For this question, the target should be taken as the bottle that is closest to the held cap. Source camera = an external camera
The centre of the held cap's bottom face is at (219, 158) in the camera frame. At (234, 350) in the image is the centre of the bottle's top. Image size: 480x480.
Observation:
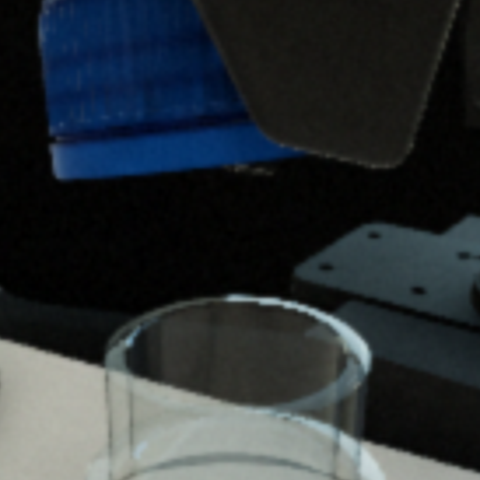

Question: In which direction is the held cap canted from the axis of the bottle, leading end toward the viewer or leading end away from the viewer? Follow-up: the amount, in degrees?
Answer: Toward, 16°
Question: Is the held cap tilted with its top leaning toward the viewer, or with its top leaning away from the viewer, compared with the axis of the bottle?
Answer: Away
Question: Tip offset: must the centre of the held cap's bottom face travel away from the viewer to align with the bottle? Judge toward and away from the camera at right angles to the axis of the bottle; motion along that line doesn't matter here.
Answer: No
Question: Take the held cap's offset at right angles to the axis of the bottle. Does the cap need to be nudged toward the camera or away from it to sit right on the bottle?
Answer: Toward it
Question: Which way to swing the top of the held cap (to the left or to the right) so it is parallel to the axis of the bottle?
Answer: Right
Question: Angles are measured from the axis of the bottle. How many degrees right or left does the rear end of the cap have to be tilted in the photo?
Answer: 5° right.
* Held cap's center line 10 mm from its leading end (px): (211, 48)
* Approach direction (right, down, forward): [0.05, 0.84, 0.55]
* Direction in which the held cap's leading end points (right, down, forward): [0.11, 0.95, 0.28]
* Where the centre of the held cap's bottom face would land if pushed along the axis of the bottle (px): (218, 326)
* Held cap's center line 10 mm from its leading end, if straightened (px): (220, 50)
